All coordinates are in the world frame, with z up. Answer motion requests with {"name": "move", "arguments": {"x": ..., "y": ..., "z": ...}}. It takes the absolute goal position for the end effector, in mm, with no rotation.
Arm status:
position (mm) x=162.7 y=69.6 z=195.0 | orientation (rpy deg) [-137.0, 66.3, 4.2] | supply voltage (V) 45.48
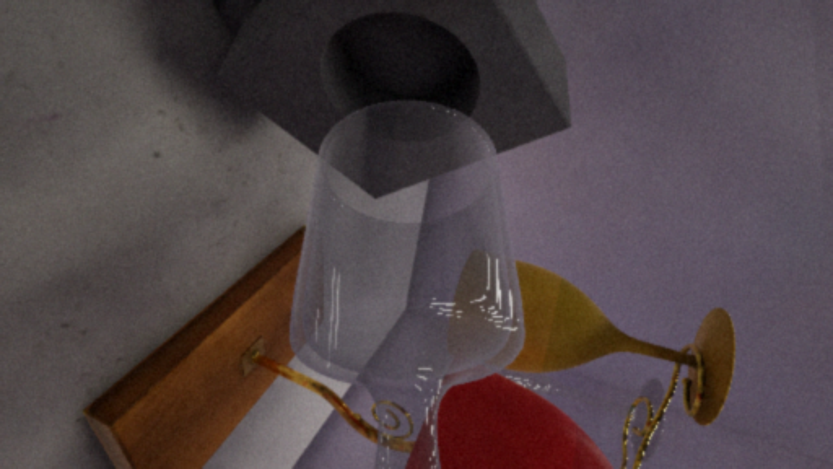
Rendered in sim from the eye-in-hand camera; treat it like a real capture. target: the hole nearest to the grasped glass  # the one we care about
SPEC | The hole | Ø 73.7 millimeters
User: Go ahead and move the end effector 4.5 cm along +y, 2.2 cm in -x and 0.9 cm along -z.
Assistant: {"name": "move", "arguments": {"x": 140.7, "y": 114.6, "z": 186.0}}

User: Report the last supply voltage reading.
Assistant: 45.48 V
